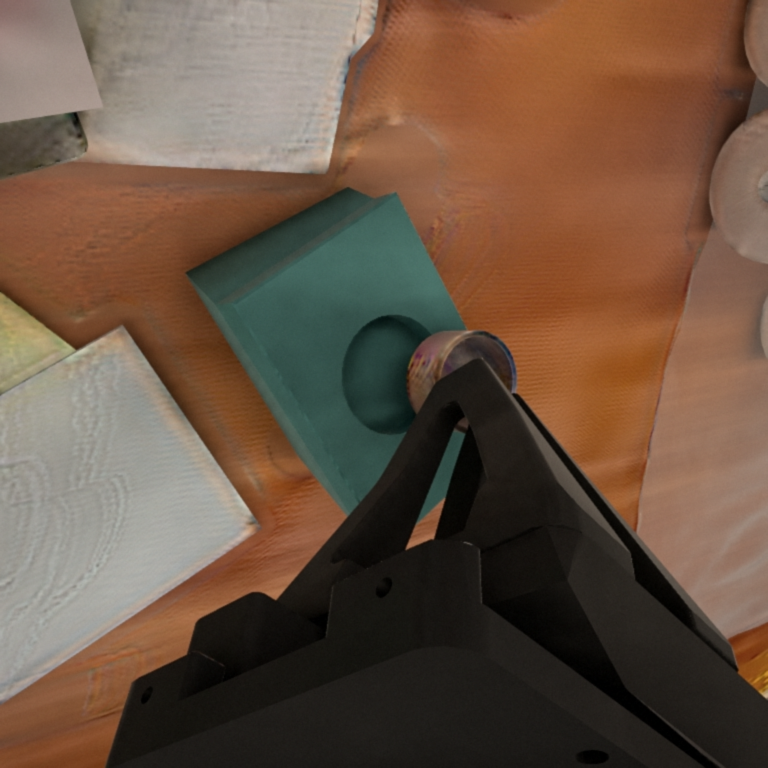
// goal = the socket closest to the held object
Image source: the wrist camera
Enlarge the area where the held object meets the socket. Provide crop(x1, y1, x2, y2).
crop(260, 170, 600, 510)
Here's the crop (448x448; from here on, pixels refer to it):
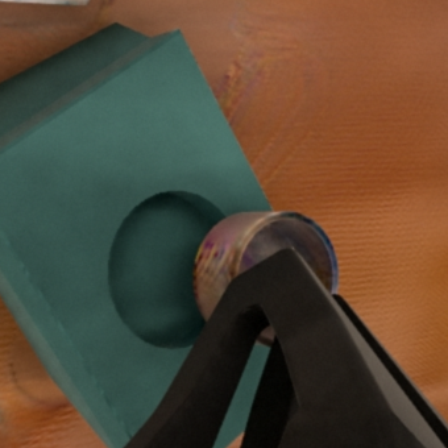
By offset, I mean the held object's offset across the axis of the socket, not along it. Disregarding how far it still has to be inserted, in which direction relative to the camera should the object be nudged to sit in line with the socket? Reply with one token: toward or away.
toward
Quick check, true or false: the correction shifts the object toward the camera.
True
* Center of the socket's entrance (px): (177, 270)
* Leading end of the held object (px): (247, 277)
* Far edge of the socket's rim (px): (241, 275)
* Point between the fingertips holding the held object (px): (288, 289)
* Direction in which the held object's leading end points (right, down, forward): [-0.53, -0.05, 0.85]
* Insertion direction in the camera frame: [-0.52, -0.05, 0.85]
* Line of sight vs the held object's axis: 37°
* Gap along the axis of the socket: 5.5 mm
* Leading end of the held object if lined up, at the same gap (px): (192, 271)
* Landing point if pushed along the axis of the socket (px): (232, 276)
